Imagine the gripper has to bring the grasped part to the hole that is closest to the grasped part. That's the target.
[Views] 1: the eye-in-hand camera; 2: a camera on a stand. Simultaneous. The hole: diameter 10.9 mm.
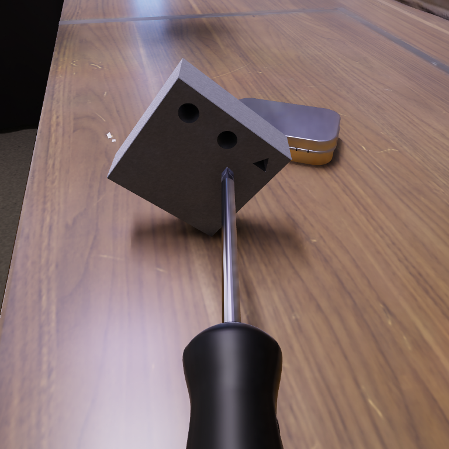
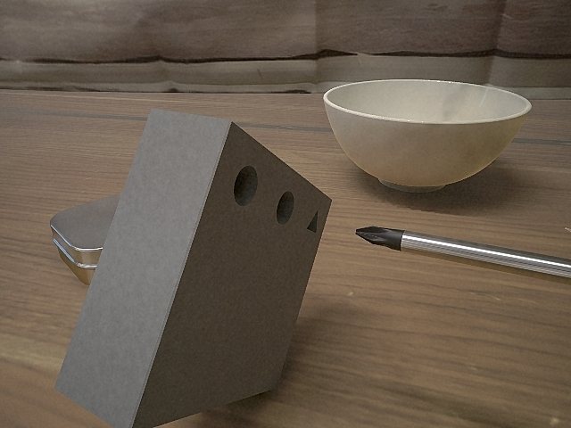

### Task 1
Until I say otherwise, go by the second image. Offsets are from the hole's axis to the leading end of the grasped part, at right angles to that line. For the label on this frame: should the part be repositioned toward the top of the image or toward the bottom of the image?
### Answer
Top
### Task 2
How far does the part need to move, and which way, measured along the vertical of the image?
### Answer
1.9 mm toward the top
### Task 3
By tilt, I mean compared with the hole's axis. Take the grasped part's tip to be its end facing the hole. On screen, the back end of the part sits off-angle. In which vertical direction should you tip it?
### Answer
Down
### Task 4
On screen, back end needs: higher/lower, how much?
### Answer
Lower, 3°
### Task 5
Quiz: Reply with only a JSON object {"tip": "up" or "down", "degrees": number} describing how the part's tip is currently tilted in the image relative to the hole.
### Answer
{"tip": "down", "degrees": 3}
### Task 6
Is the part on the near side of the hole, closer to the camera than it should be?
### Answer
No
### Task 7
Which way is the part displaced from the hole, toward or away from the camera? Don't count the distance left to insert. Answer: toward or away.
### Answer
away
